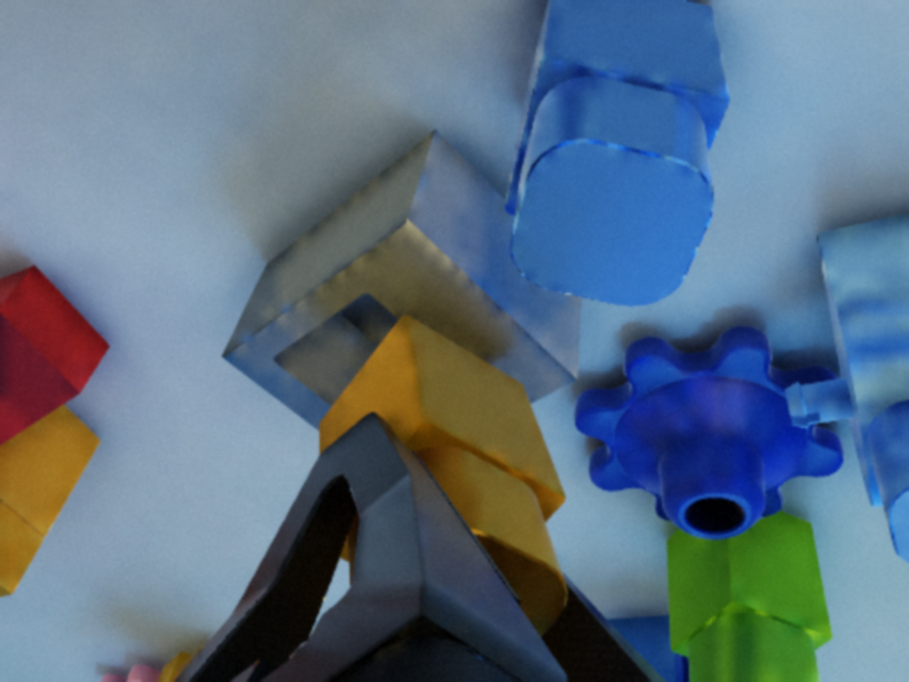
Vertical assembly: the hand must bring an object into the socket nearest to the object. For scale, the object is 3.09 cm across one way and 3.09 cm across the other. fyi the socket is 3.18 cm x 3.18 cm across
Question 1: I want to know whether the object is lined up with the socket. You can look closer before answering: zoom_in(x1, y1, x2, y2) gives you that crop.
zoom_in(120, 110, 660, 650)
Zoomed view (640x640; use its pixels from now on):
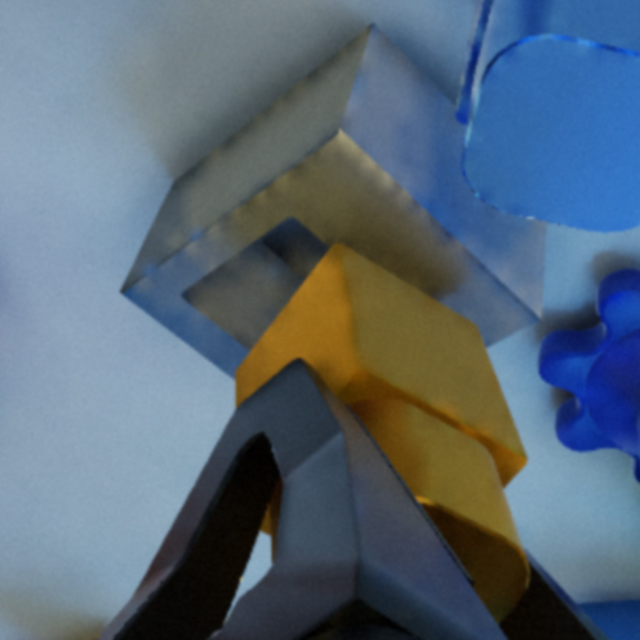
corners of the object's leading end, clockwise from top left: [335, 239], [480, 325], [375, 448], [232, 373]
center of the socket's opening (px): [296, 309]
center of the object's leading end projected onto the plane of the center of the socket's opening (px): [368, 300]

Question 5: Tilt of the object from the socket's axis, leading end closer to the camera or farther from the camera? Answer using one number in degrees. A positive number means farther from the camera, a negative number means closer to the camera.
+16.7
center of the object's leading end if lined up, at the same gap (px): [281, 357]

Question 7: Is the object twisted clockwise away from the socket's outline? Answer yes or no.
No

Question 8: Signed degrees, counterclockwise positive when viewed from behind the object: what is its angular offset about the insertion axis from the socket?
+9.9
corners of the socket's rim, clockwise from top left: [178, 294], [291, 214], [416, 323], [299, 390]
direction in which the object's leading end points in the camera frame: [-0.13, -0.48, 0.87]
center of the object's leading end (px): [356, 349]

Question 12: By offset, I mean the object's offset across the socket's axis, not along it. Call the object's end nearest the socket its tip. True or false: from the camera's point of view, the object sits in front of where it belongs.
True

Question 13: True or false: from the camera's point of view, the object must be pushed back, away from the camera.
True

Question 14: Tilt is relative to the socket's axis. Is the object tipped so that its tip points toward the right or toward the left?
Its tip points toward the left.

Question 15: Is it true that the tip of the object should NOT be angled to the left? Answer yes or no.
yes
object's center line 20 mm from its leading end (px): [369, 418]
